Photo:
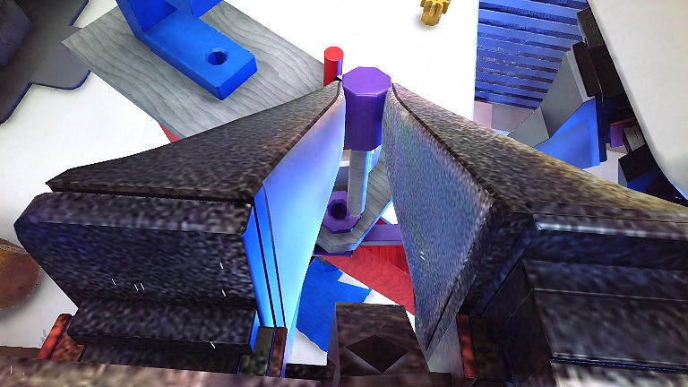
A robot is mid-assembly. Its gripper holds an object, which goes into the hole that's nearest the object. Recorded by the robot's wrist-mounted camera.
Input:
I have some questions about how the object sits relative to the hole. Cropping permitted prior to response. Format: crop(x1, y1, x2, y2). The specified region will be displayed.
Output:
crop(300, 180, 400, 280)
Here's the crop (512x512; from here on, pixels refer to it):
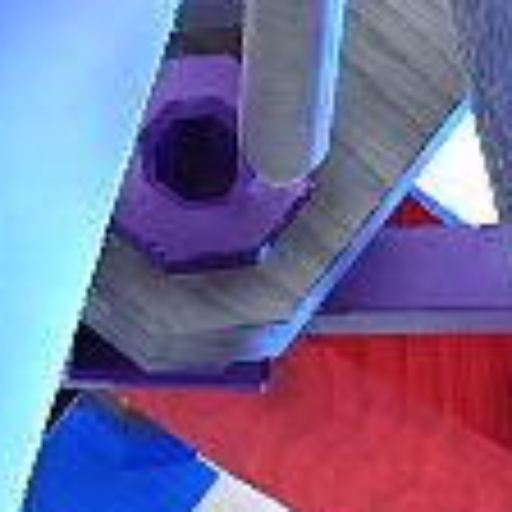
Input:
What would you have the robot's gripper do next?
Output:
Swing the object's top 4° to the right and 13° nearer to the camera, pivoting on its leading end. Shift the object 6.6 mm to the left and 2.8 mm further from the camera. Then slide it straight in.
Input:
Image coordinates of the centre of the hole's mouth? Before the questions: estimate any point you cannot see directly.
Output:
(200, 152)
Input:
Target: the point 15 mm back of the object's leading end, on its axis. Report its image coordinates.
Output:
(291, 47)
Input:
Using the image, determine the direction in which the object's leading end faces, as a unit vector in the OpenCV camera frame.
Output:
[-0.03, 0.62, 0.78]
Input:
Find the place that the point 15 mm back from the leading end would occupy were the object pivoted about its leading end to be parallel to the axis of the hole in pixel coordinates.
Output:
(298, 89)
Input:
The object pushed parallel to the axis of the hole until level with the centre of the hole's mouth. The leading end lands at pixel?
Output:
(273, 198)
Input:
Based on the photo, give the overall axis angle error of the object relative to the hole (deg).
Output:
14°
